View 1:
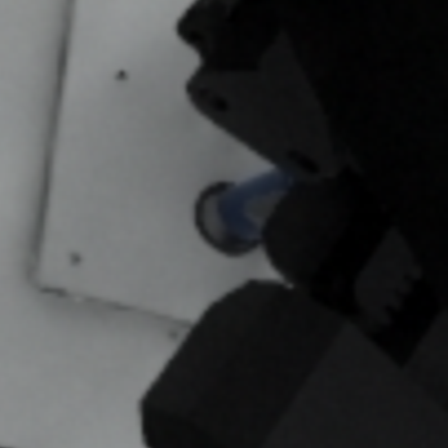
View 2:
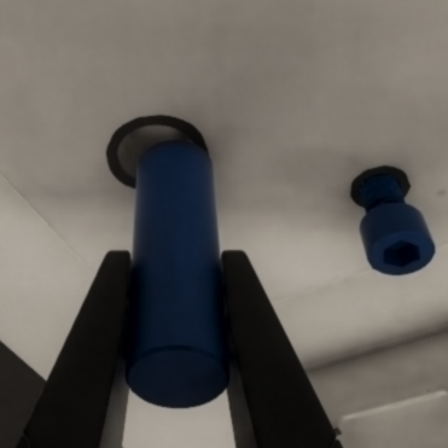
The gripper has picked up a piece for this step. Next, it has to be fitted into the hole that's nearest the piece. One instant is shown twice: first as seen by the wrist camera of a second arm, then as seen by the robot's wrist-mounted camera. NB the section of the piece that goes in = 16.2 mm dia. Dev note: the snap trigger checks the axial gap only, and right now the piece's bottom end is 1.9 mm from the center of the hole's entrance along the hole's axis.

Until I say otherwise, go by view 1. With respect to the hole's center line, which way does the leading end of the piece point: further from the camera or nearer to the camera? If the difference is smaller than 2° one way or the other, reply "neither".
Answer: neither
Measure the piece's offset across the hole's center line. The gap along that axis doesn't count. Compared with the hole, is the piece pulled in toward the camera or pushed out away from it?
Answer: Pushed out
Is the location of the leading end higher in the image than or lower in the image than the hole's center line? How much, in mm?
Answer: 0.4 mm higher
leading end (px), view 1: (244, 212)
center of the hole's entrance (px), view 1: (230, 219)
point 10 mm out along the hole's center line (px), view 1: (243, 214)
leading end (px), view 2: (175, 168)
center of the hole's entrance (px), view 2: (157, 156)
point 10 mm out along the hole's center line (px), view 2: (155, 188)
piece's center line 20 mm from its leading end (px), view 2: (175, 236)
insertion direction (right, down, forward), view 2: [0.05, -0.58, 0.81]
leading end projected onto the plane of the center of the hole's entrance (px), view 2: (175, 162)
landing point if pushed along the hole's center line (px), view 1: (241, 213)
